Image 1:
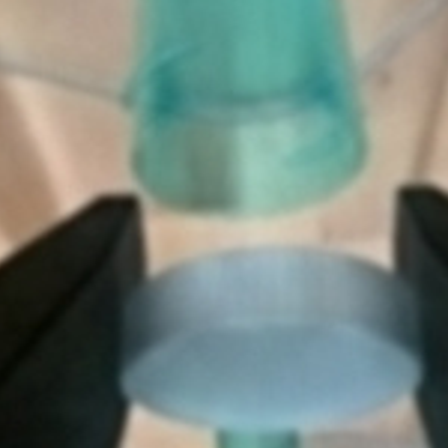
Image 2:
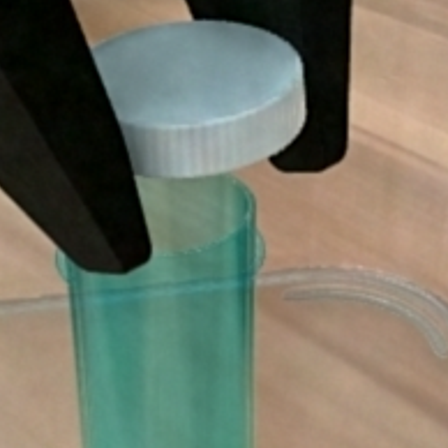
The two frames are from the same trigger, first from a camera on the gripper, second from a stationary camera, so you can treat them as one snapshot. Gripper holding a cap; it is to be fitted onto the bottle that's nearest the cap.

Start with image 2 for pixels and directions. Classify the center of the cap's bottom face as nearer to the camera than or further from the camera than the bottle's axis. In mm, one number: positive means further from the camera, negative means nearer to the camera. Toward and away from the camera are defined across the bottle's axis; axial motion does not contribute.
-3.3

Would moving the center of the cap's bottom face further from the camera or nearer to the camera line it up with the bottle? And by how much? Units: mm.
Further, 3.3 mm

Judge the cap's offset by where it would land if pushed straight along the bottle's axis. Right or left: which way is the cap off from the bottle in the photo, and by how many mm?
Right, 3.7 mm

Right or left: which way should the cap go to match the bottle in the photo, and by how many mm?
Left, 3.7 mm

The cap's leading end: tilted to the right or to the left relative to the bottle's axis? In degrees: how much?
Right, 4°

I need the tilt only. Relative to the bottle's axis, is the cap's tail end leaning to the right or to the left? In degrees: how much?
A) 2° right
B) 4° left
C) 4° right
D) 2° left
B
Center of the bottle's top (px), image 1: [251, 163]
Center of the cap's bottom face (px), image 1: [271, 312]
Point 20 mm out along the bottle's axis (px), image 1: [267, 373]
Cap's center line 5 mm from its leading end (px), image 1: [272, 367]
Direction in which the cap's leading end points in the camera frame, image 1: [-0.04, -0.76, 0.65]
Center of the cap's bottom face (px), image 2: [189, 120]
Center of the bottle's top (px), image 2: [159, 204]
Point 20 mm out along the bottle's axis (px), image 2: [153, 52]
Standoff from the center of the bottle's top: 12.9 mm
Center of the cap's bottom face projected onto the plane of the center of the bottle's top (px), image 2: [192, 217]
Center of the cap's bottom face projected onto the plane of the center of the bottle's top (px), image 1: [261, 188]
